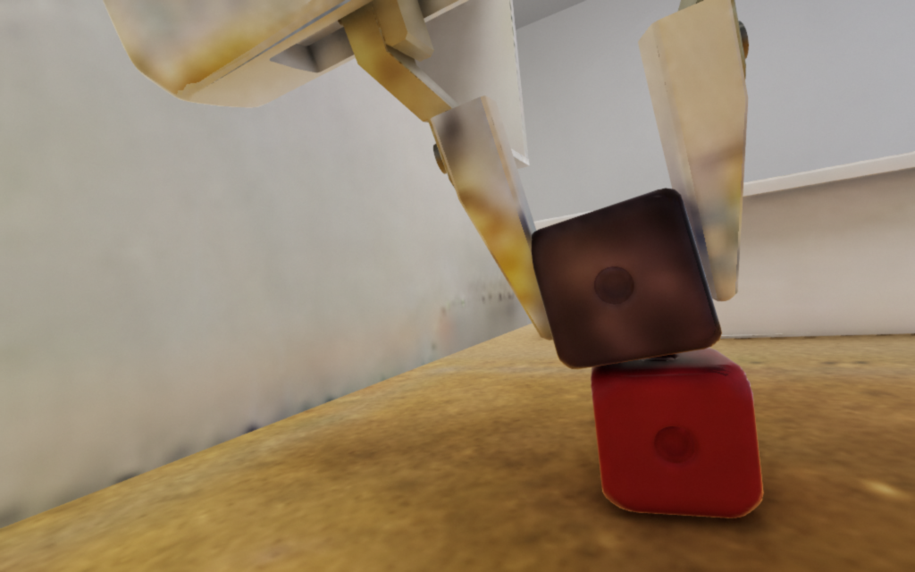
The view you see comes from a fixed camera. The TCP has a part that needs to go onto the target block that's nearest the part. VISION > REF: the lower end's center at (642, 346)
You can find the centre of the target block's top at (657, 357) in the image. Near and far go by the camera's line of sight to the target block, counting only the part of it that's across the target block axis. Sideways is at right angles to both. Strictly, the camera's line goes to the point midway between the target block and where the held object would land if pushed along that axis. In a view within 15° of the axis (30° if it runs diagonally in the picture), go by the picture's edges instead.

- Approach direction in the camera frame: [0.11, 0.99, 0.00]
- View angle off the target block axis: 79 deg
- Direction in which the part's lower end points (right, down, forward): [0.26, 0.97, -0.05]
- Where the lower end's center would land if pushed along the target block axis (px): (644, 358)

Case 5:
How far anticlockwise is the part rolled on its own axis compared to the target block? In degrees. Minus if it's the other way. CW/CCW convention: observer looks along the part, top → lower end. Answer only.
-10

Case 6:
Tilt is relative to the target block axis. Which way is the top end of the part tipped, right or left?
It's tipped left.

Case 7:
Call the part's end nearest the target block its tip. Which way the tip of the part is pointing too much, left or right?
It points too much to the right.

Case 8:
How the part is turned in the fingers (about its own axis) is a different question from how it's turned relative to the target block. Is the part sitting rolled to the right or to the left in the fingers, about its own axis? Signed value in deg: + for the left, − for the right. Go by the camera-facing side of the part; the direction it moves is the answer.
+10

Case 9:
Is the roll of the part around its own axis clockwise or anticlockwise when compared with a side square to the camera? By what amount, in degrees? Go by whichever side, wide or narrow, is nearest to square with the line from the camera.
Clockwise, 8 deg
